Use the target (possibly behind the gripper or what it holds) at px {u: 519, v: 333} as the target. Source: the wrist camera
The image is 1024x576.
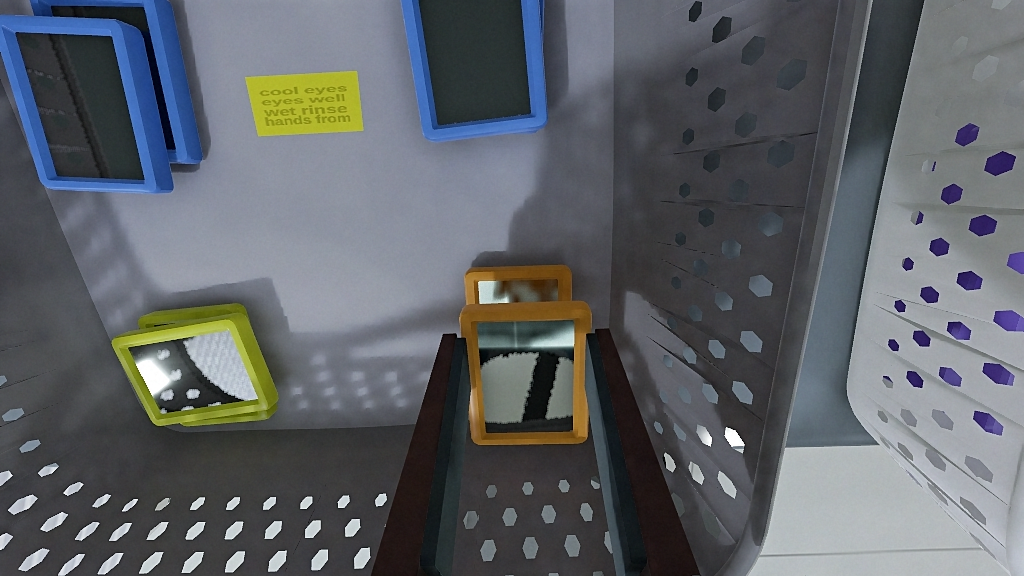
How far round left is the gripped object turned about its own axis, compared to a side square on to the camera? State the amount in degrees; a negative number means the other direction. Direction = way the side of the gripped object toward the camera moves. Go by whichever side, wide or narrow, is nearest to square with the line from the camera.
0.6
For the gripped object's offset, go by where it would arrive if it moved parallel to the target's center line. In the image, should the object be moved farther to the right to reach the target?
No
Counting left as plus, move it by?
2.1 mm
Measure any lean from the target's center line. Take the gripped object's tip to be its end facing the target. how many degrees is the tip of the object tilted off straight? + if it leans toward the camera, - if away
+3.6°
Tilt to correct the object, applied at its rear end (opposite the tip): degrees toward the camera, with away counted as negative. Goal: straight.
3.6°
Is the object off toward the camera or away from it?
away
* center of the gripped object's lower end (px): (527, 370)
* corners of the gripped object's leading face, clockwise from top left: (461, 303), (588, 299), (585, 430), (473, 432)
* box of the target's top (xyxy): [463, 267, 572, 393]
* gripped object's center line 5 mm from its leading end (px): (527, 379)
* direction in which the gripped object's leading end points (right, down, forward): [0.03, -0.34, 0.94]
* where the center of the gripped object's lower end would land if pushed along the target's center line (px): (525, 345)
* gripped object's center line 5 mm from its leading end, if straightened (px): (527, 378)
